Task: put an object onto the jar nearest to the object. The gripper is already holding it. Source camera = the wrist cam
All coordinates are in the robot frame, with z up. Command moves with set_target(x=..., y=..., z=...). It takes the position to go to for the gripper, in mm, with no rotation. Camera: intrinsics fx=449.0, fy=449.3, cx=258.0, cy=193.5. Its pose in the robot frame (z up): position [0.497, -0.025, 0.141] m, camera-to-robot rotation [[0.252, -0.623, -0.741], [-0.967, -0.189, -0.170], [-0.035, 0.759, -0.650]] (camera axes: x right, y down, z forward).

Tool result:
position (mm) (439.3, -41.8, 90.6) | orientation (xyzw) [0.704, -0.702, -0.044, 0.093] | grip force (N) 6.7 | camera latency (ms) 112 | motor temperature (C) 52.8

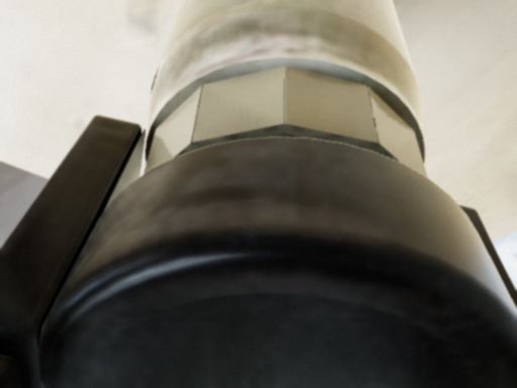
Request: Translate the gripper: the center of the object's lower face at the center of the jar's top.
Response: set_target(x=437.3, y=-42.5, z=79.4)

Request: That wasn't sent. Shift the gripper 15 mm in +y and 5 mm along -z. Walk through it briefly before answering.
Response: Now at (439.3, -41.8, 90.6)
Move by (0.0, 15.0, -5.0)
x: 439.3 + 0.0 = 439.3
y: -41.8 + 15.0 = -26.8
z: 90.6 - 5.0 = 85.6
Answer: set_target(x=439.3, y=-26.8, z=85.6)
